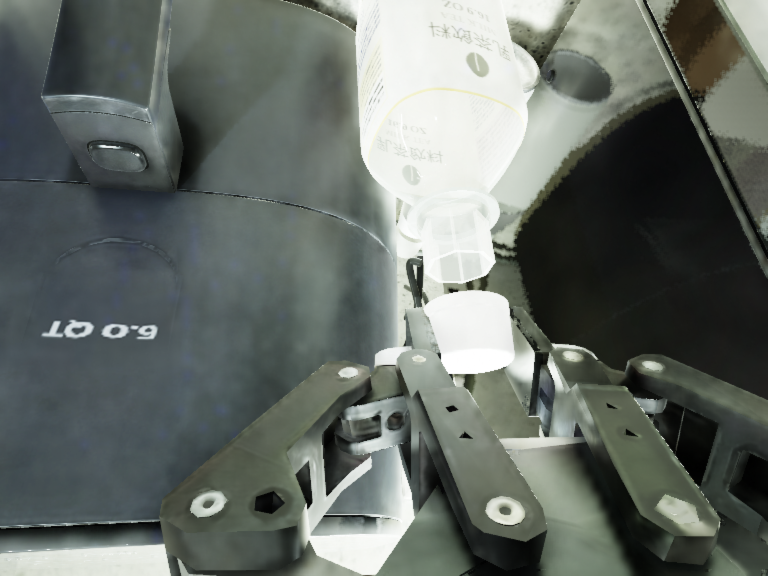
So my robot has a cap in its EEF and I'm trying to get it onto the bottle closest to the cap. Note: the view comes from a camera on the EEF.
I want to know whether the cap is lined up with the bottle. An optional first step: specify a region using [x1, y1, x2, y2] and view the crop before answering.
[370, 220, 540, 390]
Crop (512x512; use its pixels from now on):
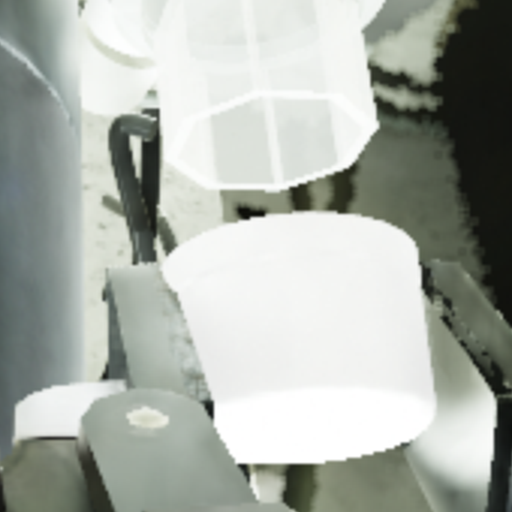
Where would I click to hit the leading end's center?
[287, 265]
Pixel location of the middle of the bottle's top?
[269, 143]
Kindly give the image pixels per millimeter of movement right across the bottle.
9.0
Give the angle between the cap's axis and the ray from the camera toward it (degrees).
67 deg
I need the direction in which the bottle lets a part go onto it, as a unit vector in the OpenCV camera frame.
[-0.05, -0.89, 0.46]
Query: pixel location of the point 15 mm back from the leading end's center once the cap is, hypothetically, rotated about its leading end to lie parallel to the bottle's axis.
[303, 388]
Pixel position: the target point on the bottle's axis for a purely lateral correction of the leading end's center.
[281, 230]
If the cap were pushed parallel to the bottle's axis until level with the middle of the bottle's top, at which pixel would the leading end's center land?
[275, 181]
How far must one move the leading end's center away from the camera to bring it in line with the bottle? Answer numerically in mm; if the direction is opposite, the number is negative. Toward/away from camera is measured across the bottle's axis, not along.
-9.5
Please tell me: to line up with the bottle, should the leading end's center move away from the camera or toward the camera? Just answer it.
Toward
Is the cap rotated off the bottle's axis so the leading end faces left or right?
Right
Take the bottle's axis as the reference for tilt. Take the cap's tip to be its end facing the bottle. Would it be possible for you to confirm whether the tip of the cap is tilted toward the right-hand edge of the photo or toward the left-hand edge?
It is tilted toward the right-hand edge.
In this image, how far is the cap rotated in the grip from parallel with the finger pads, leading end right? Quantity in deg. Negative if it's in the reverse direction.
0
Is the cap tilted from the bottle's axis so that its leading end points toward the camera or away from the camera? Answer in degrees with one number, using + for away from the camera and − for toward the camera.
-1
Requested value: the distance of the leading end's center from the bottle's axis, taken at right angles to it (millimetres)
9.5 mm
